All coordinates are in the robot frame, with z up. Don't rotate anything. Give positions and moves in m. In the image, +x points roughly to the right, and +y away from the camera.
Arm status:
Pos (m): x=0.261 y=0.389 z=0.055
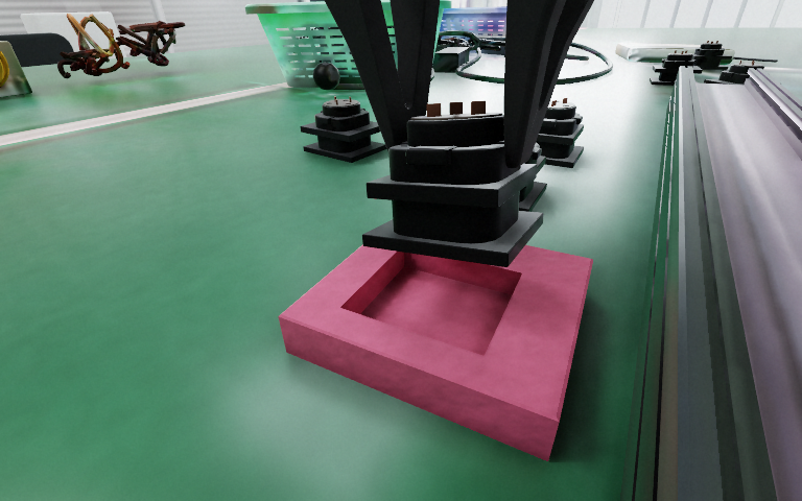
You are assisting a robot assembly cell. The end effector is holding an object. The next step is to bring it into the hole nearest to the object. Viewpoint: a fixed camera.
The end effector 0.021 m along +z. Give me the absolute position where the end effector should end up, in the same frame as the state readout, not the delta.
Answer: x=0.261 y=0.389 z=0.076
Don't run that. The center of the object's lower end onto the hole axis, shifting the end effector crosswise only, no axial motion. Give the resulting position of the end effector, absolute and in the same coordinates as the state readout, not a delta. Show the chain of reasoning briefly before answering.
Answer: Now at x=0.261 y=0.389 z=0.055
Move by x=-0.006 y=-0.006 z=0.000
x: 0.261 - 0.006 = 0.255
y: 0.389 - 0.006 = 0.383
z: 0.055 + 0.000 = 0.055
Answer: x=0.255 y=0.383 z=0.055
